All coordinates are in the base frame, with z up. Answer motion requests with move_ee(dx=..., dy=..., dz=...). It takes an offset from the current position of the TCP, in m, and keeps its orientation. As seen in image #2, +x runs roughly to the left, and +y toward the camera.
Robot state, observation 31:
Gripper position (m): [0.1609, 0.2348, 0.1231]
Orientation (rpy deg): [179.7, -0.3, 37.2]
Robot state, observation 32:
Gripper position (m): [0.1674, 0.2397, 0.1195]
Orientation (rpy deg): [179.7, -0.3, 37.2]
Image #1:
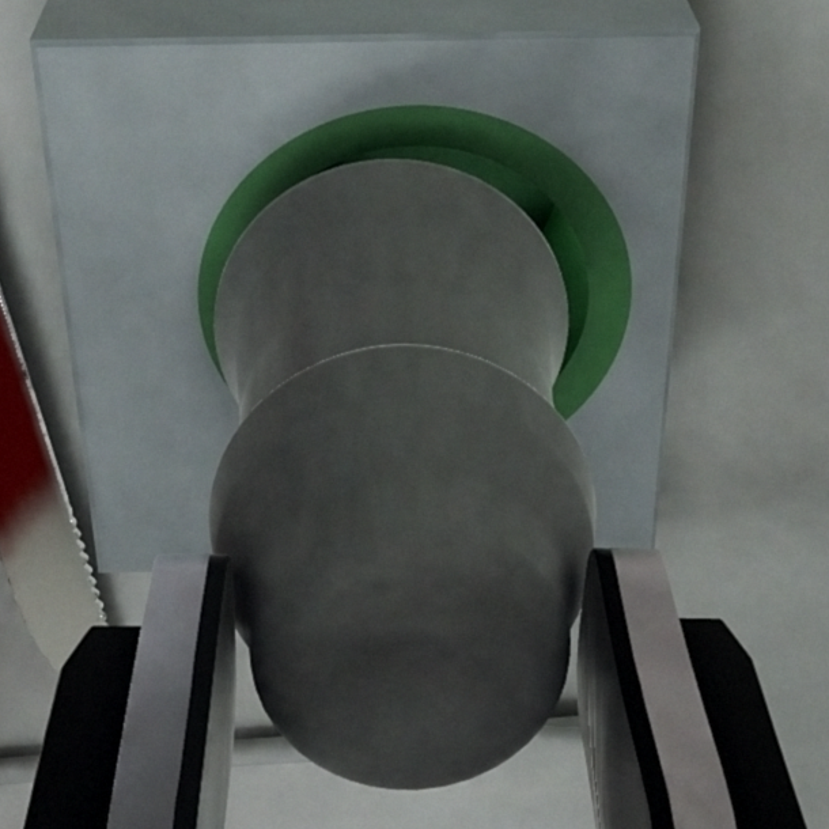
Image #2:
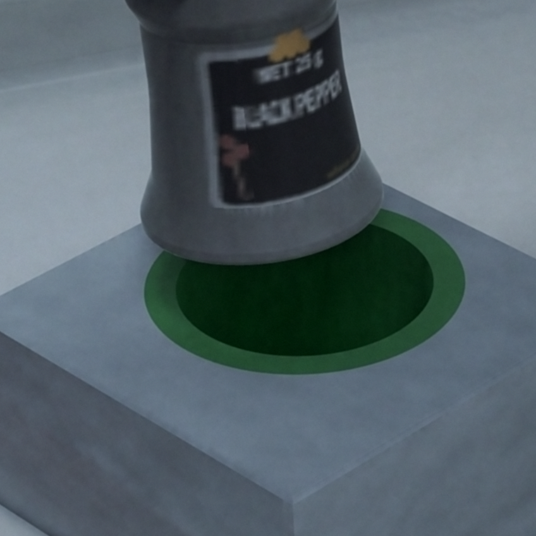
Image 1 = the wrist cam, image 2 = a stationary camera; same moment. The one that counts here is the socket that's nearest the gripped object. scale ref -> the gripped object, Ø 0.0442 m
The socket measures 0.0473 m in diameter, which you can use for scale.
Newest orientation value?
[179.7, -0.3, 37.2]
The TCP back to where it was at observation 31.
move_ee(dx=-0.0065, dy=-0.0049, dz=0.0036)
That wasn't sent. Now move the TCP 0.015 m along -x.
move_ee(dx=-0.0150, dy=0.0000, dz=0.0000)
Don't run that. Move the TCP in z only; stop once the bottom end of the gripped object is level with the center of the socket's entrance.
move_ee(dx=0.0000, dy=0.0000, dz=-0.0148)
